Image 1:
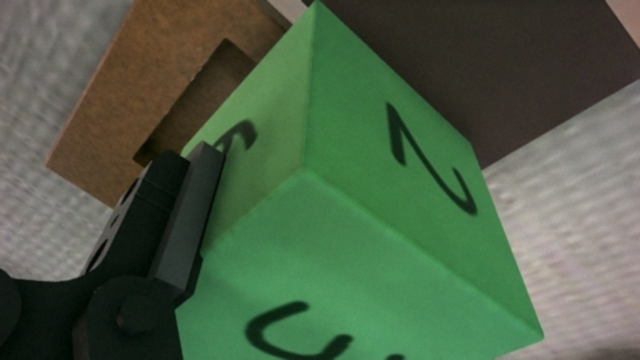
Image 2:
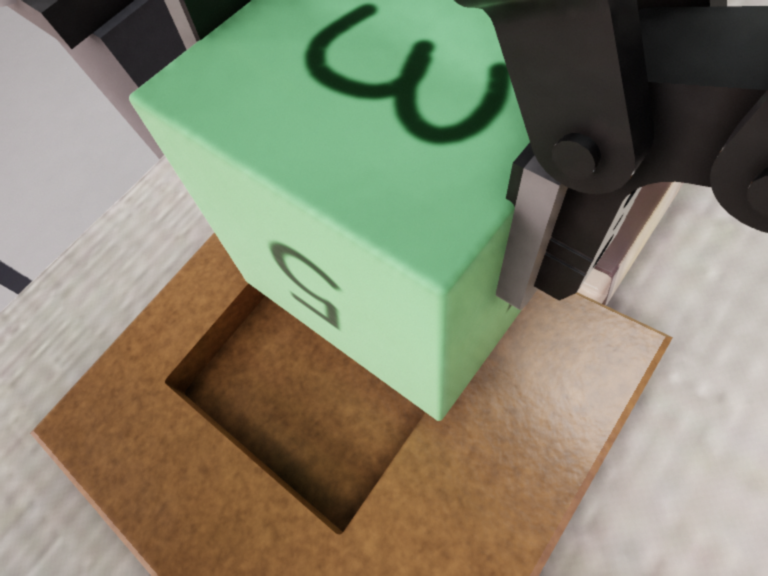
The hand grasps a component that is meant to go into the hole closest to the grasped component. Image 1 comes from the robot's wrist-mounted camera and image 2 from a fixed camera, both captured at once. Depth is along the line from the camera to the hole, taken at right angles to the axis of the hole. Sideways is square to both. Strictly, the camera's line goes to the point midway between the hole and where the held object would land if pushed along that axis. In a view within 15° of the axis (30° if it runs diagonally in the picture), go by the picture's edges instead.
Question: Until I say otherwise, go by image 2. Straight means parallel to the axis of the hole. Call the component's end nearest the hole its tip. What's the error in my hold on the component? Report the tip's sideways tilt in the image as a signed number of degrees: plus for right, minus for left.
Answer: -7°
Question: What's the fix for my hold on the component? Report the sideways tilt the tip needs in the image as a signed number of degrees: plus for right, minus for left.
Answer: 7°
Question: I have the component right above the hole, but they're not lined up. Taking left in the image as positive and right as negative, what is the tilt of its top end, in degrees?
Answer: -7°
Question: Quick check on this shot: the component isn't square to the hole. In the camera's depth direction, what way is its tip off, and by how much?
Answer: Away from the camera, 4°
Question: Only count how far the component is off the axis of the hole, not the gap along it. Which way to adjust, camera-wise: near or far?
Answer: Near.
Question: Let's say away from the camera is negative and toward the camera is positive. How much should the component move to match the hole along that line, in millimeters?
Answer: +6.5 mm
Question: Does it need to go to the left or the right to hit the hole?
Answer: left
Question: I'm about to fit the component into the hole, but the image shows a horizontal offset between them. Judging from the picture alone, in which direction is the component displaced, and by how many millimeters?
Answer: Right, 33.2 mm.
